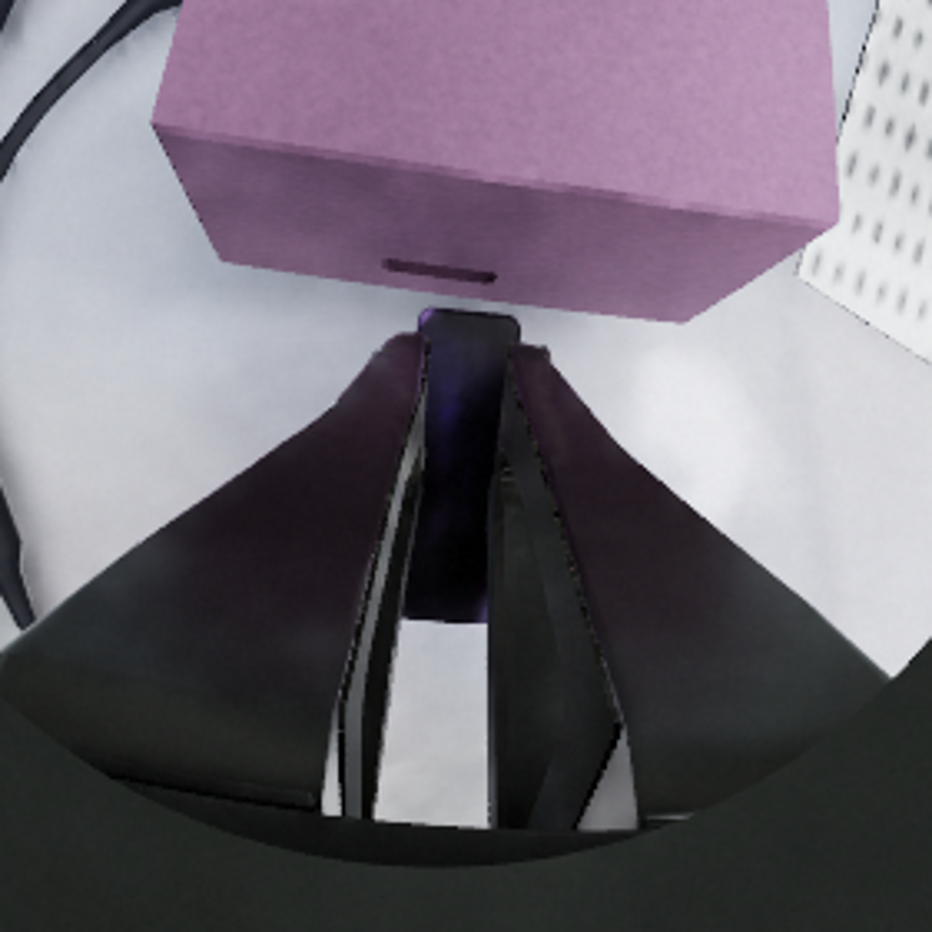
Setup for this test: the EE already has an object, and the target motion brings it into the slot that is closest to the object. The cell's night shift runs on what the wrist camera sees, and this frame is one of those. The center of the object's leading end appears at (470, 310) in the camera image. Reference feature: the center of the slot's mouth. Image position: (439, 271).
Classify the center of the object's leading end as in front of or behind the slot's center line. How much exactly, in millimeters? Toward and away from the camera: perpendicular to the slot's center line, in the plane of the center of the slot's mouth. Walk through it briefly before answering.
Leading end at (470, 310), slot at (439, 271)
Gap along the axis ≈ 5.0 mm
Pushed straight in, it lands at (474, 271)
Its miss has a component of 4.2 px toward the viewer
Scale that way ≈ 2.08 px/mm
Offset = 4.2 / 2.08 = 2.0 mm
Final answer: in front, 2.0 mm
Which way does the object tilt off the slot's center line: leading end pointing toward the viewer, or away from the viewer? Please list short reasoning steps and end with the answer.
If it were straight, the object would be seen about 77° from end-on
It's seen about 86° from end-on
Its back end leans 86 - 77 = 9° away from the viewer, so its leading end points toward the viewer
Final answer: toward
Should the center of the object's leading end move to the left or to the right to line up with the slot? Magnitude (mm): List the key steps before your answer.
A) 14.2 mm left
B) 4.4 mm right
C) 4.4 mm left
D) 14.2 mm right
Leading end at (470, 310), slot at (439, 271)
Gap along the axis ≈ 5.0 mm
Pushed straight in, it lands at (474, 271)
Its miss has a component of 35.5 px to the right
Scale that way ≈ 8.01 px/mm
Offset = 35.5 / 8.01 = 4.4 mm
Final answer: C
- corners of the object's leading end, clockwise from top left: (419, 304), (522, 314), (519, 316), (419, 306)
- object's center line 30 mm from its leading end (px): (448, 552)
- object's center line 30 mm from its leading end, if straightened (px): (443, 556)
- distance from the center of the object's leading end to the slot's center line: 4.9 mm
